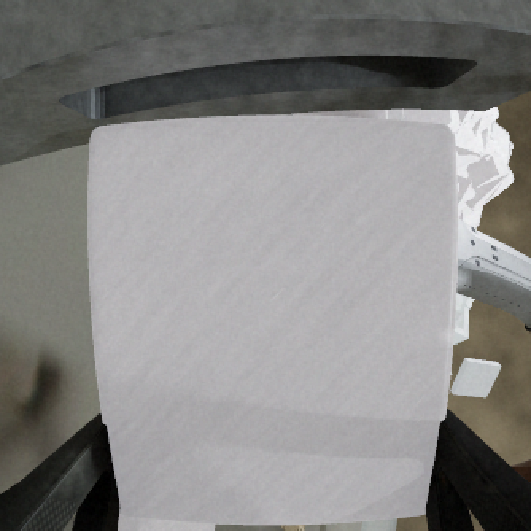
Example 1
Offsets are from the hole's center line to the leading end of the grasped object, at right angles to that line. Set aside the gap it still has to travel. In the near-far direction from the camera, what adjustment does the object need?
Move it nearer the camera.
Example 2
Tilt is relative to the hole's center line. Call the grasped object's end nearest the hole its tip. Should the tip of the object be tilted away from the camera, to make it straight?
No
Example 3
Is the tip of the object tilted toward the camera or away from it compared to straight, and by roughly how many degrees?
Away from the camera, 3.5°
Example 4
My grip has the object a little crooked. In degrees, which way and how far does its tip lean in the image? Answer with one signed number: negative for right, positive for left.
-5.2°
